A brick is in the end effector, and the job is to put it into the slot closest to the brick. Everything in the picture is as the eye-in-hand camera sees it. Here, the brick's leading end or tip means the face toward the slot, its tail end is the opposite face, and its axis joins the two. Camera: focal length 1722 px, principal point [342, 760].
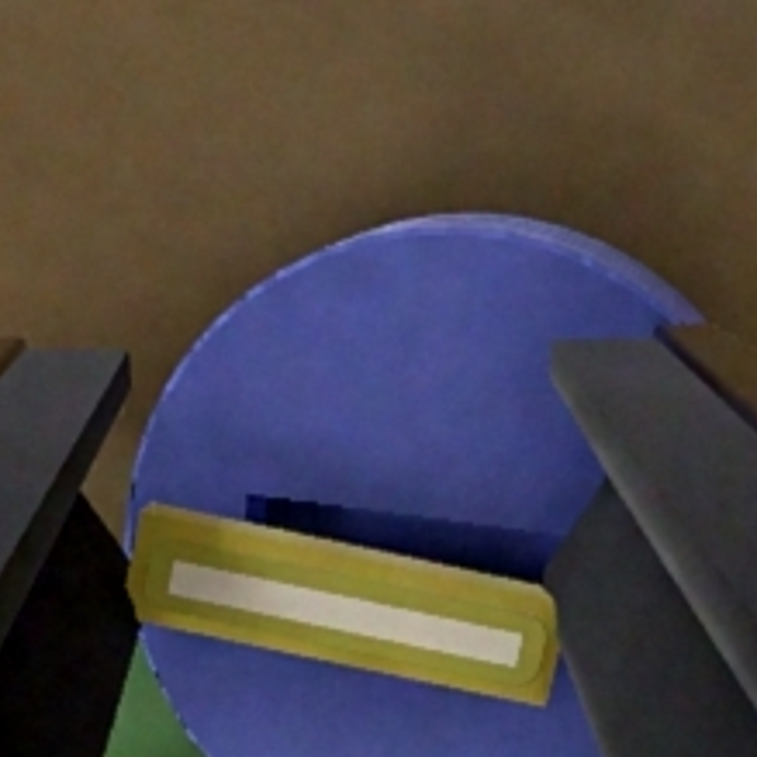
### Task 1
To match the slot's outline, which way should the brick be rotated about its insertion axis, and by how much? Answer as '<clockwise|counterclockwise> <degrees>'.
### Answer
counterclockwise 6
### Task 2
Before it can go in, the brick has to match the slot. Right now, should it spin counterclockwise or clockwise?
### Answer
counterclockwise
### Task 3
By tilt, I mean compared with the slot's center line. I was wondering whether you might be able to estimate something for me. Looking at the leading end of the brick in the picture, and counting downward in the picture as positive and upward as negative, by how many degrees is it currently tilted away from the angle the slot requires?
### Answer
+9°
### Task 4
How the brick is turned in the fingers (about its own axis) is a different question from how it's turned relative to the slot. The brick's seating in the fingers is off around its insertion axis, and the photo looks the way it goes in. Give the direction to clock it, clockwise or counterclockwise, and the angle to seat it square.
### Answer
counterclockwise, 13°
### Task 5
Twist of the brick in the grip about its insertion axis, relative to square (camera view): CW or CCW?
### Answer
CW
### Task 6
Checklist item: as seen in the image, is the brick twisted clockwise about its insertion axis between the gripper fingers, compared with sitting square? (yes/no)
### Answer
Yes
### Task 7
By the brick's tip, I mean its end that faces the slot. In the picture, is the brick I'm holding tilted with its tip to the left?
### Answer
Yes
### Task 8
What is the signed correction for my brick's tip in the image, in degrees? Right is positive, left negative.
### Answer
12°
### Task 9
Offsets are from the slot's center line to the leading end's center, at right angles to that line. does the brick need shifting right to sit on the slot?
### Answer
yes
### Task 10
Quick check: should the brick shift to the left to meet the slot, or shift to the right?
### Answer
It should shift to the right.
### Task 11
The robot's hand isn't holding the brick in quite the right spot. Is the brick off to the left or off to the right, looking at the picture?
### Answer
It's off to the left.
